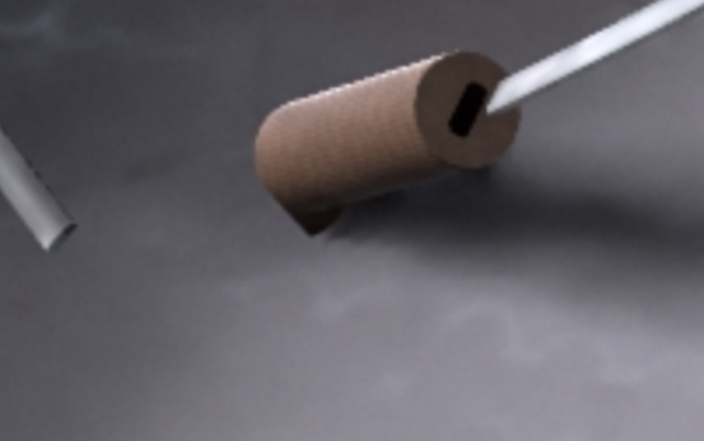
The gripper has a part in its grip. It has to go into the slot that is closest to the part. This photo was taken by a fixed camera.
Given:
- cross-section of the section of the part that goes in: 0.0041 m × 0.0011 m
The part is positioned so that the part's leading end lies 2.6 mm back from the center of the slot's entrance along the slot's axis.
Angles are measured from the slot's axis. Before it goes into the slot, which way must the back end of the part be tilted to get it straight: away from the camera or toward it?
The back end must be tilted 4° away from the camera.
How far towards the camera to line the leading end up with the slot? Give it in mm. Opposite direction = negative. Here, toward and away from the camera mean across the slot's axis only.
1.8
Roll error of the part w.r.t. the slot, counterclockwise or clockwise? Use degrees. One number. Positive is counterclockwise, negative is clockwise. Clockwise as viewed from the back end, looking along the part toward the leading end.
-1
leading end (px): (498, 98)
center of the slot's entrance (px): (467, 109)
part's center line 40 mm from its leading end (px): (663, 6)
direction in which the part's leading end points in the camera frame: [-0.41, 0.23, 0.88]
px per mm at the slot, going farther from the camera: 10.5
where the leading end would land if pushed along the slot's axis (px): (485, 102)
